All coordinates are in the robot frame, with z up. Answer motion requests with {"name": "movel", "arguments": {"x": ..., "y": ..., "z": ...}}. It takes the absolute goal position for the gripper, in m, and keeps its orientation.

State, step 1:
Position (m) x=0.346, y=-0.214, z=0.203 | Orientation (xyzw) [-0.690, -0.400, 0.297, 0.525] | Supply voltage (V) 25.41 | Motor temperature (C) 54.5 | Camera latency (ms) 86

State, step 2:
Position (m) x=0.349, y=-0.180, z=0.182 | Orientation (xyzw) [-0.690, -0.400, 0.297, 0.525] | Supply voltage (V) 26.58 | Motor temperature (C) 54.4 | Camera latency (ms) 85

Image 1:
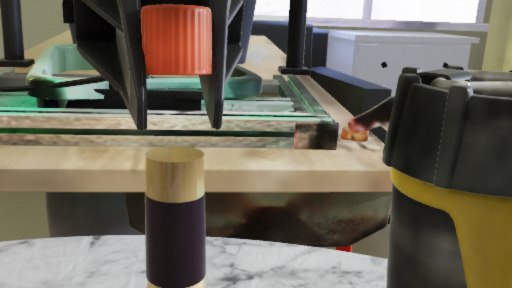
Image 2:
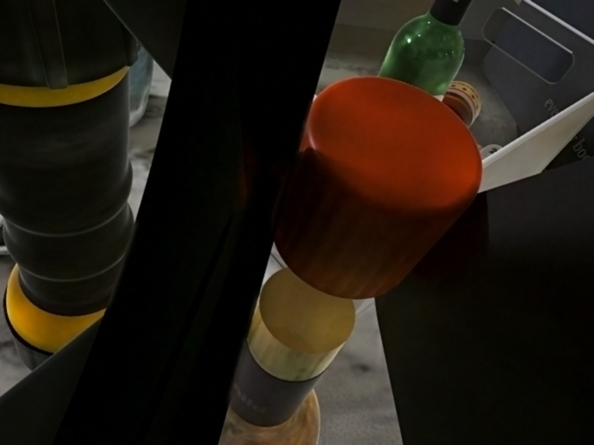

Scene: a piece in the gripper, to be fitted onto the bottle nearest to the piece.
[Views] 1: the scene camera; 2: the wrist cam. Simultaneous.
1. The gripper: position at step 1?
x=0.346, y=-0.214, z=0.203
